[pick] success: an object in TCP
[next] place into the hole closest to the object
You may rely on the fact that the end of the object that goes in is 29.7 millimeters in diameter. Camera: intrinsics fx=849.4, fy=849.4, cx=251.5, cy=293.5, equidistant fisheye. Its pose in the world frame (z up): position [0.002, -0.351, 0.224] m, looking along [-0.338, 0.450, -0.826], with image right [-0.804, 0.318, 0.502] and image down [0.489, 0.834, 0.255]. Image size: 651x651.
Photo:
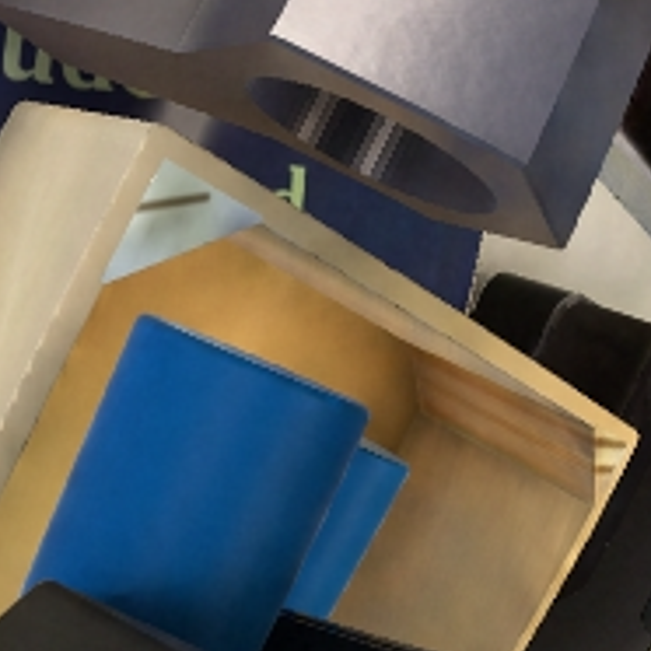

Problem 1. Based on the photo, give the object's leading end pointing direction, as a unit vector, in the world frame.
[-0.78, -0.62, -0.07]
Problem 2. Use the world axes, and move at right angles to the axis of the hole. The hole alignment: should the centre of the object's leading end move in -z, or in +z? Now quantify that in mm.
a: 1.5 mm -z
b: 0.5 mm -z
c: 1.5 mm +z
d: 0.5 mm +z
a
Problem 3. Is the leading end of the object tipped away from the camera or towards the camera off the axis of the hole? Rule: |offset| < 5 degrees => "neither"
neither
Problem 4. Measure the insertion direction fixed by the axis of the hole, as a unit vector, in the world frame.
[-0.80, -0.60, 0.00]
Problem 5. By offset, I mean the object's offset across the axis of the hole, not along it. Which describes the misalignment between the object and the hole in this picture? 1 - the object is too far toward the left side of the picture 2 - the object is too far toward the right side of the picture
1
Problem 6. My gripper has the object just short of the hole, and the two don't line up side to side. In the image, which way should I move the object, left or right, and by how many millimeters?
Right, 0.6 mm
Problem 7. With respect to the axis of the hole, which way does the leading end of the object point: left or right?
Left
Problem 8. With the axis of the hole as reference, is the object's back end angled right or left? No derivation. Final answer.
Right
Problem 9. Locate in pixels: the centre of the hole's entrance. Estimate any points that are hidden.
(369,148)
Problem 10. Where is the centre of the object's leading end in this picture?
(256,359)
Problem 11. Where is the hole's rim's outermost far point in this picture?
(357,172)
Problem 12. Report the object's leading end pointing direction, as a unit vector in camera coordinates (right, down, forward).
[0.39, -0.92, 0.04]
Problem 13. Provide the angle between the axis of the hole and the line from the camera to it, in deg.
77 degrees
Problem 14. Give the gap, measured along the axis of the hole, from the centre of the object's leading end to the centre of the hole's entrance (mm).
28.3 mm
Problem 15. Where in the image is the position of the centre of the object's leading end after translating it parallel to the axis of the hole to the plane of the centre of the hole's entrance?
(367,142)
